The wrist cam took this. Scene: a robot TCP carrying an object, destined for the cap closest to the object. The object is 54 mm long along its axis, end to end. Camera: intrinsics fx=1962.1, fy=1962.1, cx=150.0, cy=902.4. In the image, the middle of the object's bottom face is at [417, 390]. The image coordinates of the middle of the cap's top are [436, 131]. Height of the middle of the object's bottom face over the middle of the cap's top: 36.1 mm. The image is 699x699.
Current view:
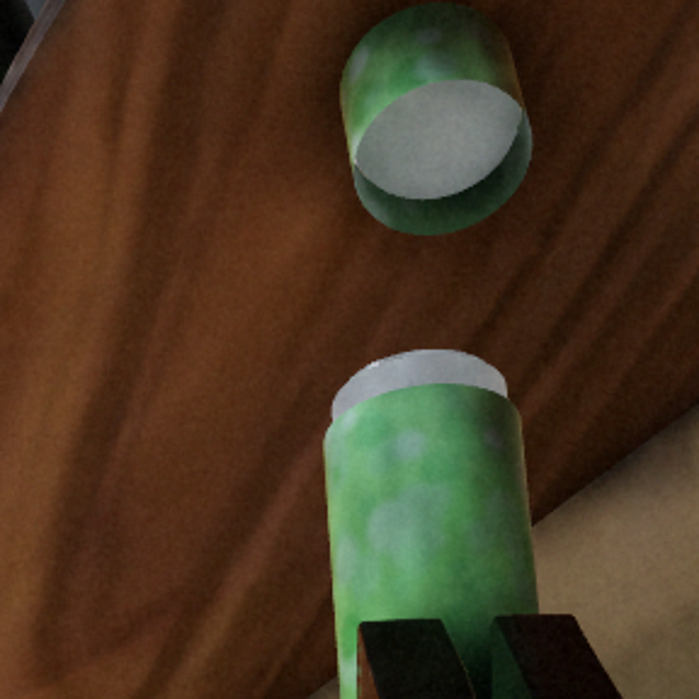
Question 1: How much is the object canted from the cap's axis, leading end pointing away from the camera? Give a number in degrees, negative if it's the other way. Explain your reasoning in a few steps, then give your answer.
Leading end at [417, 390]
20 mm back along its center line: [436, 588]
If it were straight, that would be at [447, 550]
The difference has a component of 41.2 px further from the camera
At about 7.48 px/mm, that's 41.2 / 7.48 = 5.5 mm
Its rear end leans asin(5.5 / 20) = 16° that way, so its leading end points nearer to the camera
Answer: -16

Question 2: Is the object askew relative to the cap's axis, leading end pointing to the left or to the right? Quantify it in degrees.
Right, 5°
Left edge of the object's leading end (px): [331, 405]
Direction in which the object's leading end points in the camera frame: [-0.05, -0.96, 0.27]
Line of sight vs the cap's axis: 37°
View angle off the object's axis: 60°
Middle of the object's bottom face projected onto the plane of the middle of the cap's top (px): [371, 145]
